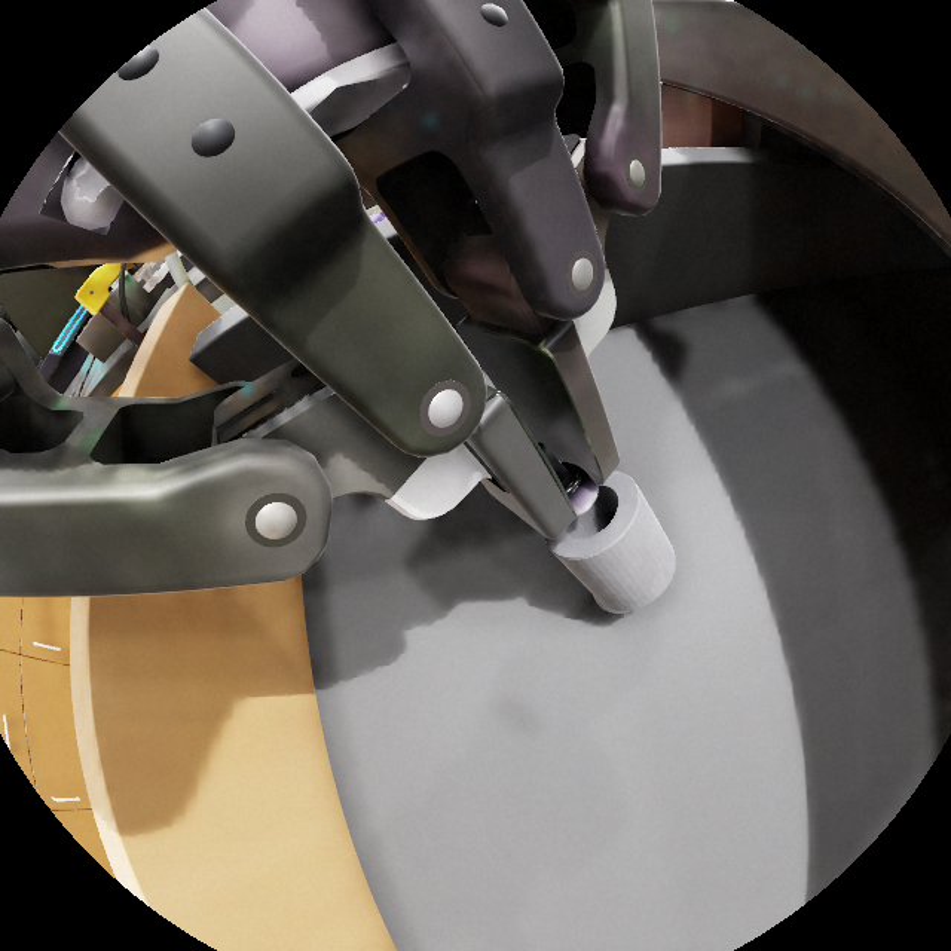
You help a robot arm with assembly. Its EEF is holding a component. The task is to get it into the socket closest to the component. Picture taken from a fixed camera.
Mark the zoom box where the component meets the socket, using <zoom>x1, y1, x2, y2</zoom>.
<zoom>510, 440, 660, 590</zoom>
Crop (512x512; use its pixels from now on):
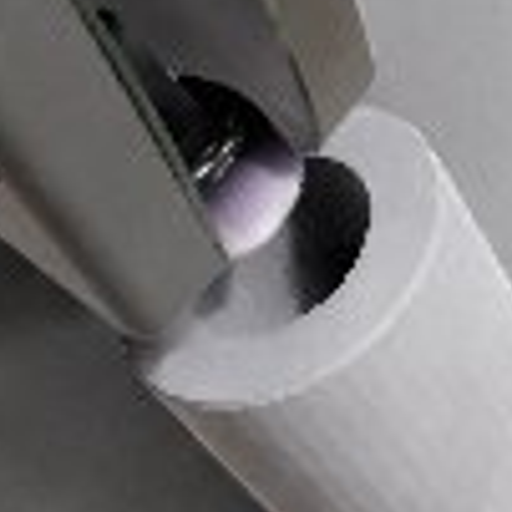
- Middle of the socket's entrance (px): [269, 243]
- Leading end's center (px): [236, 208]
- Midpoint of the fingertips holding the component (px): [154, 133]
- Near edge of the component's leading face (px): [271, 252]
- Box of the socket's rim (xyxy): [173, 155, 371, 337]
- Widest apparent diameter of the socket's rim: 224 px
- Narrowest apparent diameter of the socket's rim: 147 px
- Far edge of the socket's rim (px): [227, 189]
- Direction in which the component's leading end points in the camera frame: [0.69, 0.64, 0.35]
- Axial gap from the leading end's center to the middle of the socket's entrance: 2.5 mm
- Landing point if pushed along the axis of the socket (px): [255, 231]
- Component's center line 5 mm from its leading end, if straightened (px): [197, 158]
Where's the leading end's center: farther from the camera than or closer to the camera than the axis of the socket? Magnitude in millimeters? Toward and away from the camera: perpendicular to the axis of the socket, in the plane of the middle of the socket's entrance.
Farther, 1.8 mm
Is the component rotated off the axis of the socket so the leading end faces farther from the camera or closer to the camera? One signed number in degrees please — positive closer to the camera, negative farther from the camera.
4
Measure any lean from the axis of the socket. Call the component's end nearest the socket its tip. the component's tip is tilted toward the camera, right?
yes
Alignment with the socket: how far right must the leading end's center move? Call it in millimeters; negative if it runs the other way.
0.3
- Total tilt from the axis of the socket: 5°
